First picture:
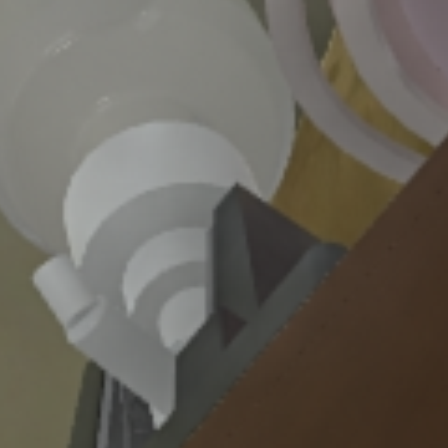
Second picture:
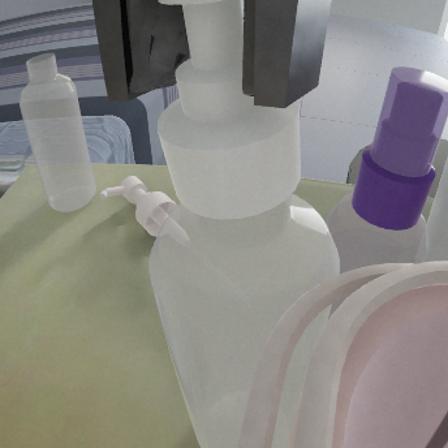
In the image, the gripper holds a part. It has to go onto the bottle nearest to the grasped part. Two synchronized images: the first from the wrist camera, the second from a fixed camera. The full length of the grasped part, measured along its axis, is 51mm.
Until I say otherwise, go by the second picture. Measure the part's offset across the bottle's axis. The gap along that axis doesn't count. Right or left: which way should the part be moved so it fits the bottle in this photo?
right
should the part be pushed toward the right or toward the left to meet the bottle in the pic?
toward the right
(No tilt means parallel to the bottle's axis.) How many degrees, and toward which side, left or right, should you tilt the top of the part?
6 degrees, right
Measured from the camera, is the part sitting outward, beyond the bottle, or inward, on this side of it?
Inward
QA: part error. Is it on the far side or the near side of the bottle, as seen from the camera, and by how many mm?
Near side, 0.7 mm
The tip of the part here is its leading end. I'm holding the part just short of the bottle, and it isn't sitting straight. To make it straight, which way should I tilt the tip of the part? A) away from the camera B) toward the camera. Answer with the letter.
B
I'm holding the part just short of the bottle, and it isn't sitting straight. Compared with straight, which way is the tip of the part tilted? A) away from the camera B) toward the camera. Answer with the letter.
A
